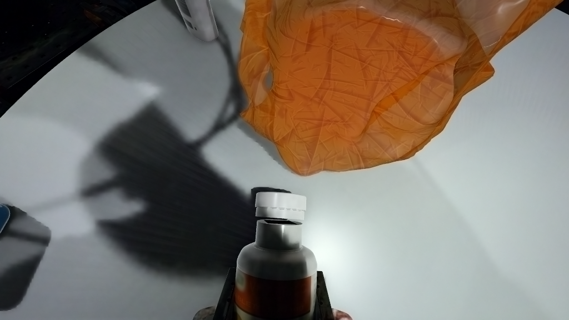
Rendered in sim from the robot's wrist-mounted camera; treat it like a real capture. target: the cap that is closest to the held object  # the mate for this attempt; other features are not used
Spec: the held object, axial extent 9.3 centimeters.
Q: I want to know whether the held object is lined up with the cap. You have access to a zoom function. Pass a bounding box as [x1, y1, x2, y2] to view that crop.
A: [180, 170, 330, 320]
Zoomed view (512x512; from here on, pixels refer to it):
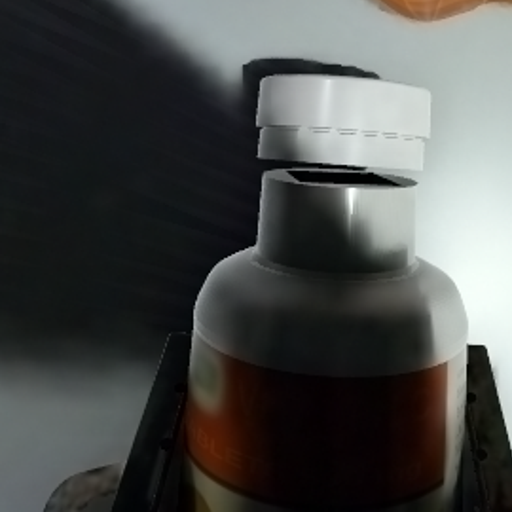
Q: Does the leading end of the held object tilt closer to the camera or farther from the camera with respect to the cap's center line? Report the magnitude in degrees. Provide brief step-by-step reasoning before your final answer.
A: Leading end at [340, 177]
50 mm back along its center line: [323, 442]
If it were straight, that would be at [319, 452]
The difference has a component of 9.1 px farther from the camera
At about 2.19 px/mm, that's 9.1 / 2.19 = 4.2 mm
Its back end leans asin(4.2 / 50) = 5° that way, so its leading end points closer to the camera
=> Closer, 5 deg
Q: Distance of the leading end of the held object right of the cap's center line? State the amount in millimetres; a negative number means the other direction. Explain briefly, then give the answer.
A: Leading end at [340, 177], cap at [340, 163]
Gap along the axis ≈ 2.7 mm
Pushed straight in, it lands at [341, 164]
Its miss has a component of 1.5 px right
Scale that way ≈ 4.56 px/mm
Offset = 1.5 / 4.56 = 0.3 mm
=> 0.3
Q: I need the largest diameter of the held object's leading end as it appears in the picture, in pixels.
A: 154 px
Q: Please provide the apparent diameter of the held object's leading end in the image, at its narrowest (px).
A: 18 px
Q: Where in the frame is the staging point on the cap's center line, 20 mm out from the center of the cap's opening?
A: [332, 259]
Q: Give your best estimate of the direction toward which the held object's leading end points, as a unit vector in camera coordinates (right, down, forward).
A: [0.06, -0.98, 0.20]
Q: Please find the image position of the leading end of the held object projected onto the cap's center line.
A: [339, 176]
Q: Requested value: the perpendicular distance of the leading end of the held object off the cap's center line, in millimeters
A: 8.3 mm
